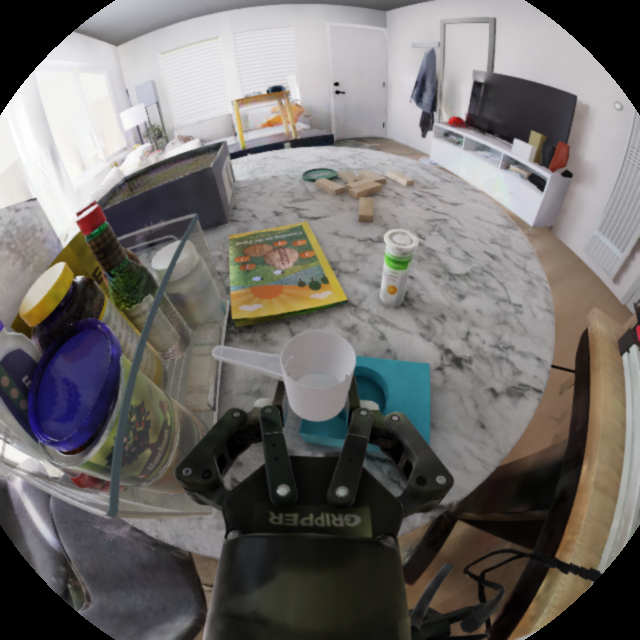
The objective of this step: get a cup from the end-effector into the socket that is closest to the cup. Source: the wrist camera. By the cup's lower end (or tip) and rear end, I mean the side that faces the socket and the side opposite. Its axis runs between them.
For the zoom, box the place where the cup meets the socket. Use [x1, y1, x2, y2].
[190, 270, 450, 530]
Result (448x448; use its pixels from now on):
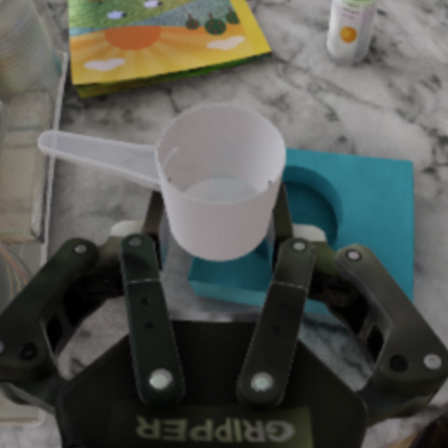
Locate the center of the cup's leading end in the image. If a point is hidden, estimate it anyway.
(219, 216)
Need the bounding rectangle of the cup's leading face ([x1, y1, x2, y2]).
[168, 176, 269, 262]
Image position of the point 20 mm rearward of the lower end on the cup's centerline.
(219, 192)
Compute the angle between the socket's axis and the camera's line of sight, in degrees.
23
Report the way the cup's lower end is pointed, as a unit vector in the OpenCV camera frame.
[-0.02, 0.73, 0.69]
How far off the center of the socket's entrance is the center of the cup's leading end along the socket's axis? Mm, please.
6.5 mm
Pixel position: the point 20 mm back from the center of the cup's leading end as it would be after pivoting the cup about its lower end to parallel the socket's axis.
(215, 198)
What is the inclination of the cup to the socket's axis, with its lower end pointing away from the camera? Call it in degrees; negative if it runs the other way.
-8
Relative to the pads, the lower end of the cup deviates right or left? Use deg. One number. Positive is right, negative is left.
0
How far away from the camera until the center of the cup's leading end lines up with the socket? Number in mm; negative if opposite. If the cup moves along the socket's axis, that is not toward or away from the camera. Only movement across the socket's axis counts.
4.3
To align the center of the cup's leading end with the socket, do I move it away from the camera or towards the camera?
Away
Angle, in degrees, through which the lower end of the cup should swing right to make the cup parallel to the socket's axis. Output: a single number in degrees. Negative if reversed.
5
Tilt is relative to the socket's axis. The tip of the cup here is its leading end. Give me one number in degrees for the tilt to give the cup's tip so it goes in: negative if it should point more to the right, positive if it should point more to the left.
-5°
